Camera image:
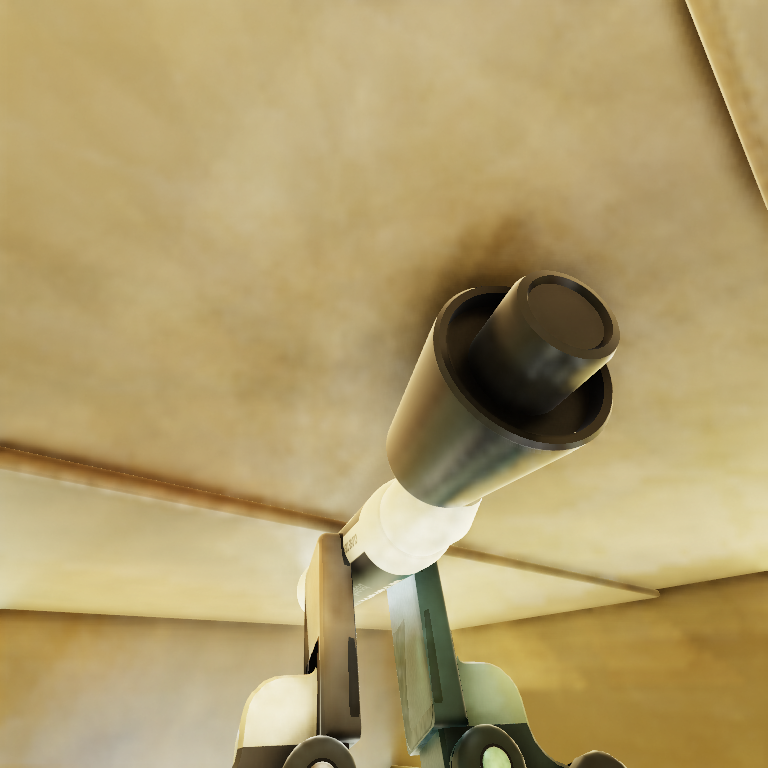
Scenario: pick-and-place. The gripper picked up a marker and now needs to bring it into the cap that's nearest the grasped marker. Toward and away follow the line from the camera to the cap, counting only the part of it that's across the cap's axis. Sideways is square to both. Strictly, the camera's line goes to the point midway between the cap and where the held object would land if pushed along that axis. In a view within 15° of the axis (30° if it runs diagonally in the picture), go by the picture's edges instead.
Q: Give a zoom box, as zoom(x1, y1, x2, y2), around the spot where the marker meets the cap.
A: zoom(320, 360, 590, 630)
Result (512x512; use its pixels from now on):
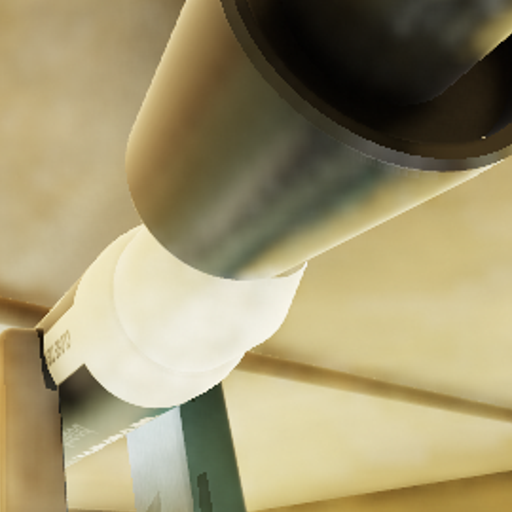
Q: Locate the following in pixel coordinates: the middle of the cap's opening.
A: (225, 177)
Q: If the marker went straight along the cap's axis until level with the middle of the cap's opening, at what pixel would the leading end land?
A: (301, 198)
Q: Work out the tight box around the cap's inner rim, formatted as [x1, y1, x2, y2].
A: [128, 89, 318, 277]
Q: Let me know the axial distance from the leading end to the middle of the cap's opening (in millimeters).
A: 6.2
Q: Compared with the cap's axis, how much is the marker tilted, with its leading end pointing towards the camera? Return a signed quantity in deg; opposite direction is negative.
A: -1.2
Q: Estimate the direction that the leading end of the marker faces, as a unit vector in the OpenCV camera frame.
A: [0.29, -0.52, -0.80]
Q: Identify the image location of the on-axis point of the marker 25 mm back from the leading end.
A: (162, 312)
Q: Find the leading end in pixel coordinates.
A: (267, 228)
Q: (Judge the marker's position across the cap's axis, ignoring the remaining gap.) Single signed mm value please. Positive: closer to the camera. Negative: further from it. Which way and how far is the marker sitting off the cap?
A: -3.5
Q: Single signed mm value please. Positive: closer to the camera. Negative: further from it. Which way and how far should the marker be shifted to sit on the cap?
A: 3.5
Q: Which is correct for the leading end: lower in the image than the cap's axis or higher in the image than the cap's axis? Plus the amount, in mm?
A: 4.8 mm lower
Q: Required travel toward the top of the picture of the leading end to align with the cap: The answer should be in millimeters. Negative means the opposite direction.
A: 4.8
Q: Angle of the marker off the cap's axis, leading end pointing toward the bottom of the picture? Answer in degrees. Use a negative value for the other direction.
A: 1.2
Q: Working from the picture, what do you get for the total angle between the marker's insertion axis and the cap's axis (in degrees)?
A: 1.7
